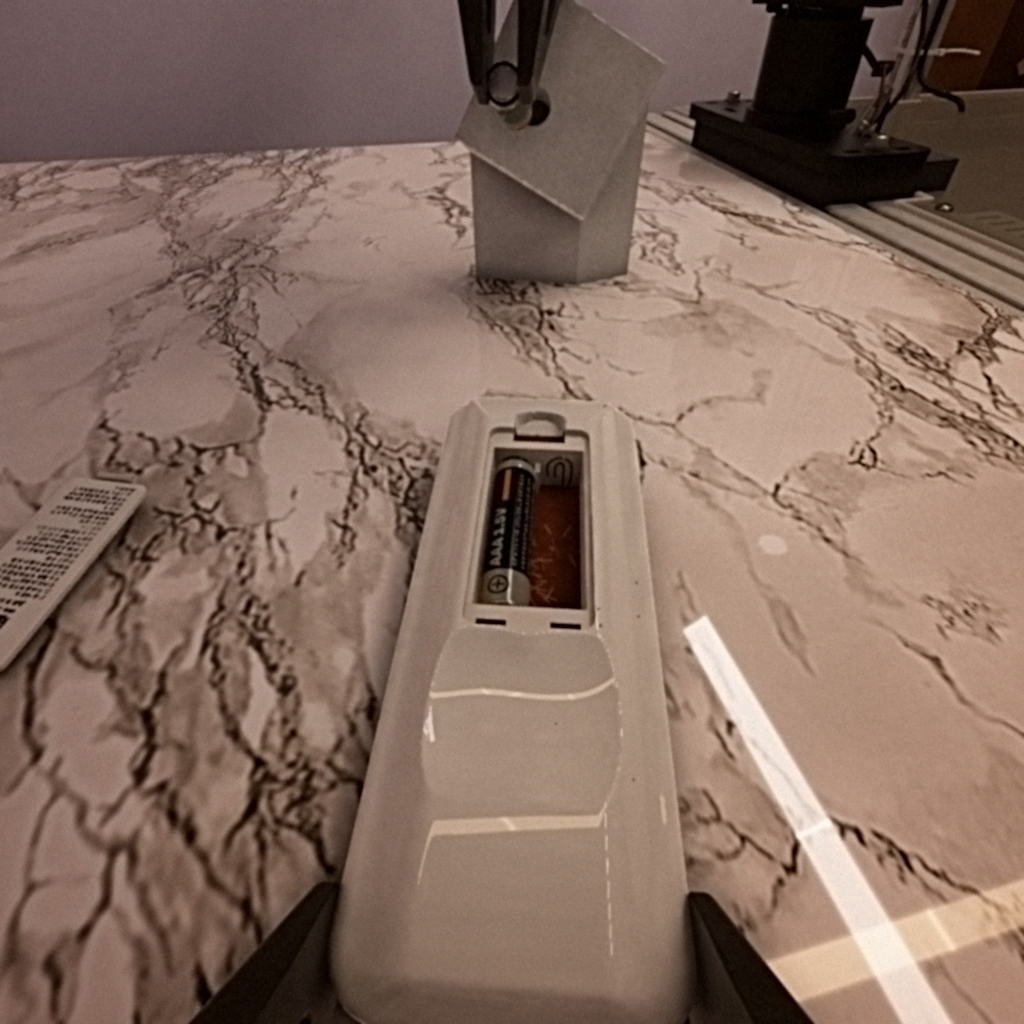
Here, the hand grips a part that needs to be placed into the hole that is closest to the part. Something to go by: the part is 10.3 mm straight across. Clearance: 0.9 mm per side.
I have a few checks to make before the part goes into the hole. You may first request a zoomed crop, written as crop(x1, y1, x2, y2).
crop(470, 60, 590, 180)
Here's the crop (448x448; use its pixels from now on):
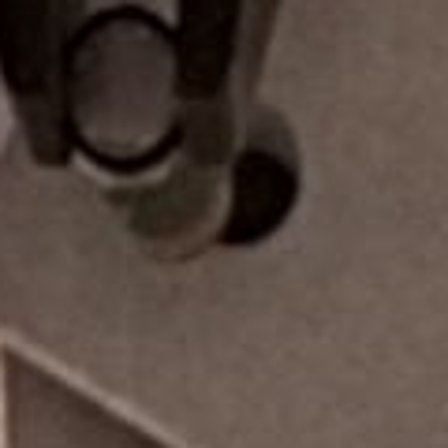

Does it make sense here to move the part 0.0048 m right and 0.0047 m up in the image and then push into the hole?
Yes. It's already straight, so go ahead.
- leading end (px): (175, 197)
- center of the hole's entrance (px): (237, 171)
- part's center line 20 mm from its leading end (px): (153, 151)
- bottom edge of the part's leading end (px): (174, 265)
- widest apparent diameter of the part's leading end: 138 px
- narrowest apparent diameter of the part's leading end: 115 px
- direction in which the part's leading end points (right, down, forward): [0.09, -0.42, 0.90]
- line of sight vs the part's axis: 10.1 degrees

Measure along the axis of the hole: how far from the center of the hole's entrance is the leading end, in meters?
Unclear when looking along the axis: about 0.0030 to 0.0300 m. A side view would help.
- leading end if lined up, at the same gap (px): (230, 132)
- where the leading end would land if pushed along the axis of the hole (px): (186, 231)
